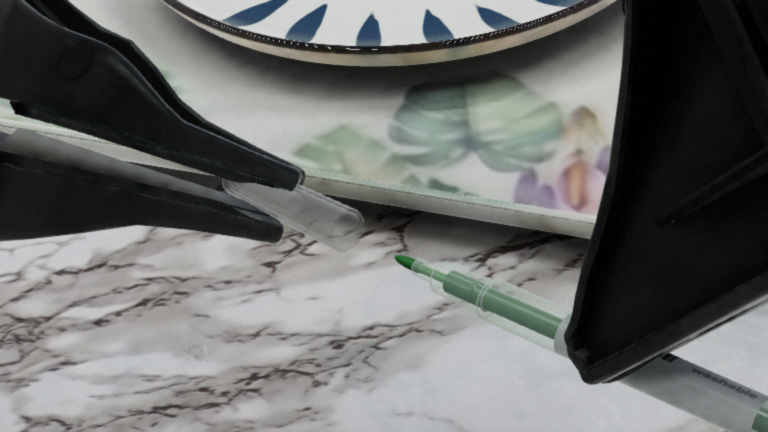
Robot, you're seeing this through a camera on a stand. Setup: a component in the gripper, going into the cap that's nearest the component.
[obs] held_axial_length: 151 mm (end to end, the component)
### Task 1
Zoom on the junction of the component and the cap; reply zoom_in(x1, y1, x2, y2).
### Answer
zoom_in(270, 110, 510, 350)
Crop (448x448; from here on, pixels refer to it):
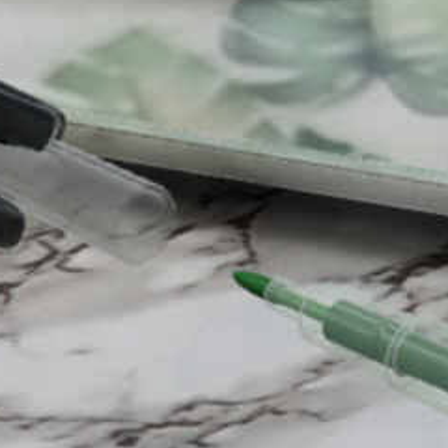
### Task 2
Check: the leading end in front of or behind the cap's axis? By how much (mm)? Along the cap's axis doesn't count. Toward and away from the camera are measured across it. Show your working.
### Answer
Leading end at x=232, y=273, cap at x=144, y=225
Gap along the axis ≈ 16.7 mm
Pushed straight in, it lands at x=141, y=228
Its miss has a component of 1.2 px toward the viewer
Scale that way ≈ 5.56 px/mm
Offset = 1.2 / 5.56 = 0.2 mm
Answer: In front, 0.2 mm
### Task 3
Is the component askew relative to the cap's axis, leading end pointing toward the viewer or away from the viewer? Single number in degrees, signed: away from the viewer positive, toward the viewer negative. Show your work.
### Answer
Leading end at x=232, y=273
30 mm back along its center line: x=429, y=361
If it were straight, that would be at x=406, y=359
The difference has a component of 23.3 px away from the viewer
At about 5.44 px/mm, that's 23.3 / 5.44 = 4.3 mm
Its rear end leans asin(4.3 / 30) = 8° that way, so its leading end points toward the viewer
Answer: -8
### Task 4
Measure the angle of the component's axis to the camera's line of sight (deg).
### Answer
57 deg
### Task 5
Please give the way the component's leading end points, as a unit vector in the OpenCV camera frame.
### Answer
[-0.76, -0.33, 0.56]
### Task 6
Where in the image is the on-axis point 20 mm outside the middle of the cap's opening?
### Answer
x=253, y=279
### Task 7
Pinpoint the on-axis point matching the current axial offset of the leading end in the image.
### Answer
x=235, y=270
